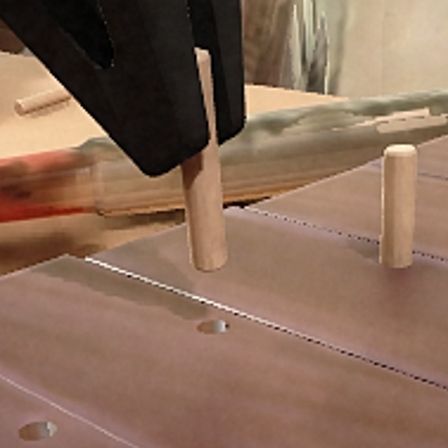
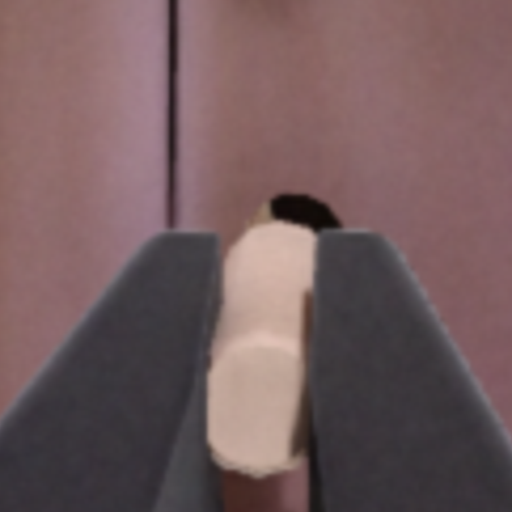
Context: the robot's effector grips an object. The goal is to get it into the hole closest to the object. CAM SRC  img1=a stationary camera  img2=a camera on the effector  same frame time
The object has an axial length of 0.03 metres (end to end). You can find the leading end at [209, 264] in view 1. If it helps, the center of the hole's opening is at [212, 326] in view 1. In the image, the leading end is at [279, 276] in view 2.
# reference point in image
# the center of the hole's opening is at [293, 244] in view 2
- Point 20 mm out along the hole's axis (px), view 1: [202, 200]
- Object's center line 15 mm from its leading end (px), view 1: [200, 166]
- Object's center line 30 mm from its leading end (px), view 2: [259, 406]
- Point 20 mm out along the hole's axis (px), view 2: [250, 341]
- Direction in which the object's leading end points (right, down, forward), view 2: [-0.06, 0.00, 1.00]
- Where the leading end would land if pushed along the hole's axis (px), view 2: [300, 230]
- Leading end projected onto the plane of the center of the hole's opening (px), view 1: [214, 328]

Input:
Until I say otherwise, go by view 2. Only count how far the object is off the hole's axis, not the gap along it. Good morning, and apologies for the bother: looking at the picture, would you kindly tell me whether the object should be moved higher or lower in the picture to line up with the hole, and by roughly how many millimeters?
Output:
Lower, by 0.7 mm

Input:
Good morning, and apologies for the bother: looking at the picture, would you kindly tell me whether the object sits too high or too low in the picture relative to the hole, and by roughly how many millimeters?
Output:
Too high, by 0.7 mm

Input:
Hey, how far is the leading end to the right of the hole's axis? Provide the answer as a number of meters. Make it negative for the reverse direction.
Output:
0.0003

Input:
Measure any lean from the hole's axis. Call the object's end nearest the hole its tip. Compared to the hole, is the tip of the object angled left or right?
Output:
Left.

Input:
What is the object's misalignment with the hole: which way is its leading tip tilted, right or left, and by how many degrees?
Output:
Left, 4 degrees

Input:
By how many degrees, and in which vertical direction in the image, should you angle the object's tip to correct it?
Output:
4° up
